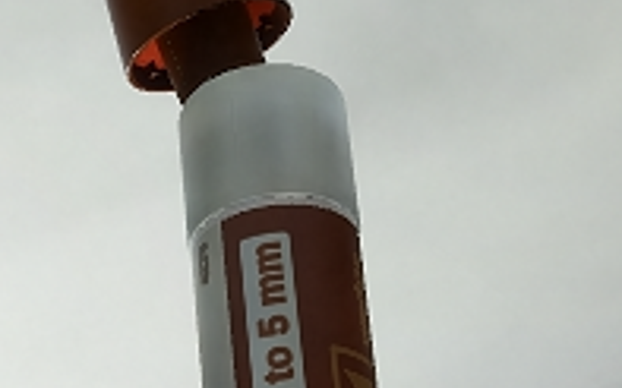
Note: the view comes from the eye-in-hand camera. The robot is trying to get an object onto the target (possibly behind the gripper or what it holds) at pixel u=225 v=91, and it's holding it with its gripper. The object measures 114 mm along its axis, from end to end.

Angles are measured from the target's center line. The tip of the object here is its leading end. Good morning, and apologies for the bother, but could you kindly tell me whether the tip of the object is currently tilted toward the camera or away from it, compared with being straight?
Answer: Away
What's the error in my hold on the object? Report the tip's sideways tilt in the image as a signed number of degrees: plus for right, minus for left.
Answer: 12°
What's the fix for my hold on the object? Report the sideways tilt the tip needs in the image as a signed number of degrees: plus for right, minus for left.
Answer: -12°
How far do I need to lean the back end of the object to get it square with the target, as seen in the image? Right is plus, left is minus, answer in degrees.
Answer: 12°
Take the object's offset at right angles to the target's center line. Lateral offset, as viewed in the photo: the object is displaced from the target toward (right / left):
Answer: Right
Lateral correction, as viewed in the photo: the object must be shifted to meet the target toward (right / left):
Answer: Left
